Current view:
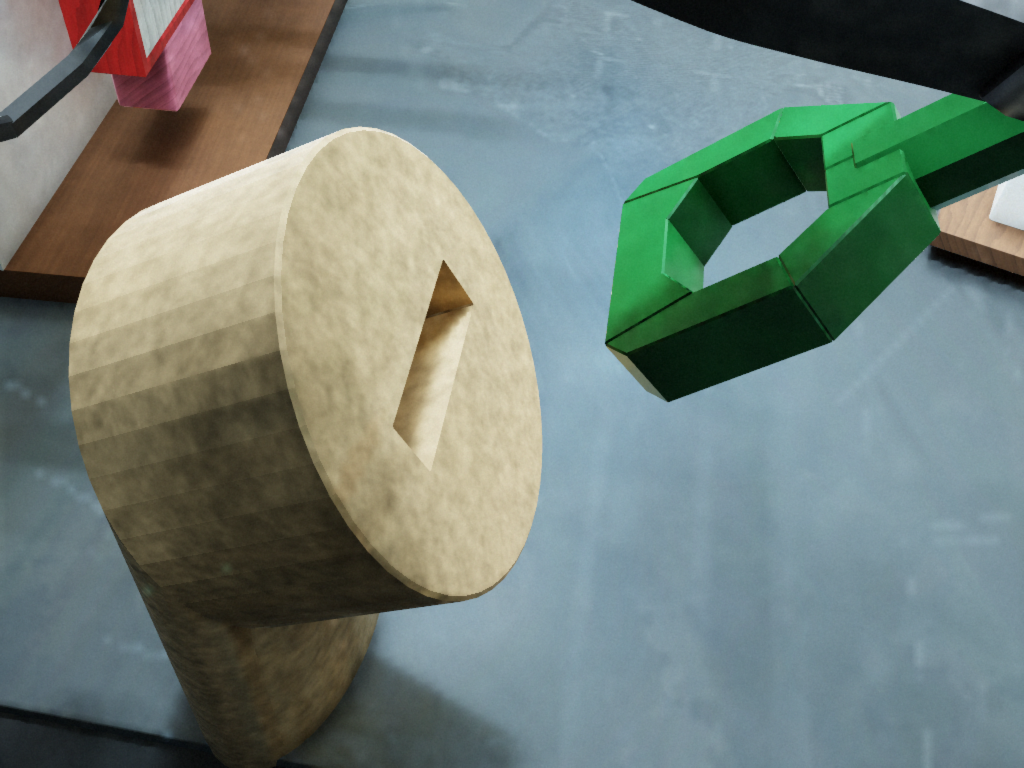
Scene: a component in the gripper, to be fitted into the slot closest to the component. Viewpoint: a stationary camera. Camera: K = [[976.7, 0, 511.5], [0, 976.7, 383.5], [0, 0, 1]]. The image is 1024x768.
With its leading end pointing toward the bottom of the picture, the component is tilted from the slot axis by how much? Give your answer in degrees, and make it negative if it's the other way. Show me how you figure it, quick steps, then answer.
Leading end at (633, 292)
30 mm back along its center line: (820, 208)
If it were straight, that would be at (835, 238)
The difference has a component of 31.4 px toward the top of the picture
At about 7.32 px/mm, that's 31.4 / 7.32 = 4.3 mm
Its rear end leans asin(4.3 / 30) = 8° that way, so its leading end points toward the bottom of the picture
Answer: 8
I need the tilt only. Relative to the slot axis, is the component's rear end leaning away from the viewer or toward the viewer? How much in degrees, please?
Toward, 7°
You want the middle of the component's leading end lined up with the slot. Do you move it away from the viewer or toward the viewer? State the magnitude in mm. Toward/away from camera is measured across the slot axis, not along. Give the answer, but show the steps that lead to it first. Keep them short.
Leading end at (633, 292), slot at (437, 359)
Gap along the axis ≈ 38.8 mm
Pushed straight in, it lands at (418, 350)
Its miss has a component of 15.8 px toward the viewer
Scale that way ≈ 2.88 px/mm
Offset = 15.8 / 2.88 = 5.5 mm
Answer: Away, 5.5 mm
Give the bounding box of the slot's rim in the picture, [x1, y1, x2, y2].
[392, 258, 473, 472]
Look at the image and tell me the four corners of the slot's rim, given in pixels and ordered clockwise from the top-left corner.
(443, 258), (473, 303), (430, 472), (392, 426)
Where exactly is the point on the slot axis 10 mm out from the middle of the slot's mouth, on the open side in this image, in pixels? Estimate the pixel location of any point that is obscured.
(487, 346)
